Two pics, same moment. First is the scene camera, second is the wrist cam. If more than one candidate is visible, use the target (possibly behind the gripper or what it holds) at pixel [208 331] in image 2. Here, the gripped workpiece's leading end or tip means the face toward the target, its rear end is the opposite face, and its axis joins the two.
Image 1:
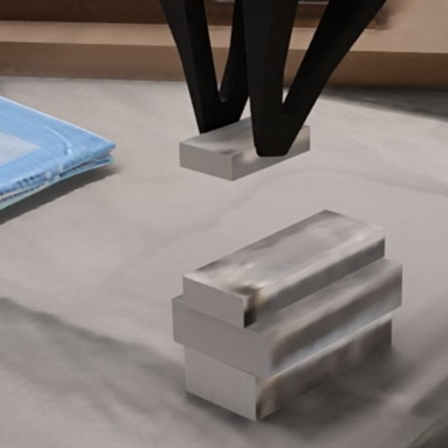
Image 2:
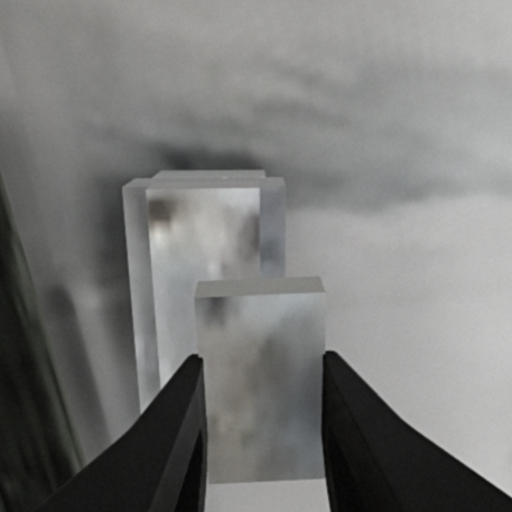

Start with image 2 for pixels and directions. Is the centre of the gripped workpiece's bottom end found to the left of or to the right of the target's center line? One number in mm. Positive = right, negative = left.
13.8
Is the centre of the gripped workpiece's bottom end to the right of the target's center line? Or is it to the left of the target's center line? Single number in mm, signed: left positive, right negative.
-13.8
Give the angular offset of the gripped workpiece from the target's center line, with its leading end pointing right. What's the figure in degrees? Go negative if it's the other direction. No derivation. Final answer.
-0.9
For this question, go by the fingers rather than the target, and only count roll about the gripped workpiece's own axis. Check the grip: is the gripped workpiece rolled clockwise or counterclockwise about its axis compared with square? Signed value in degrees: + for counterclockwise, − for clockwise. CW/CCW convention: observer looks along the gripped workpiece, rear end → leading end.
0.8
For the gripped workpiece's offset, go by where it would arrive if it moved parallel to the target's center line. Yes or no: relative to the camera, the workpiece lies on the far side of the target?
No
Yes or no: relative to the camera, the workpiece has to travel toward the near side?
No
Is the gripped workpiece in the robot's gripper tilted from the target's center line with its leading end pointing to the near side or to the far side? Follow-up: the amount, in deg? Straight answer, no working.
near side, 1.5°
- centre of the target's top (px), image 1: (286, 251)
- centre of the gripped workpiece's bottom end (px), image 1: (245, 158)
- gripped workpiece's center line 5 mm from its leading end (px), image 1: (245, 145)
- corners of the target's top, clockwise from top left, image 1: (181, 275), (325, 208), (386, 228), (242, 299)
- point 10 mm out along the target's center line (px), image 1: (286, 226)
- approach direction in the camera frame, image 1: [0.04, 0.90, 0.43]
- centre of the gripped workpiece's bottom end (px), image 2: (262, 371)
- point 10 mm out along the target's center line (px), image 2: (205, 346)
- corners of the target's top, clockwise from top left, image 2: (144, 188), (260, 187), (263, 453), (165, 455)
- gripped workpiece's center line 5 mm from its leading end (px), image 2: (263, 383)
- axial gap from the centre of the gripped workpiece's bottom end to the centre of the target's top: 34.2 mm
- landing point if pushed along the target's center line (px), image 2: (261, 313)
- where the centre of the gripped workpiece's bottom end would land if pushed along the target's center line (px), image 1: (247, 245)
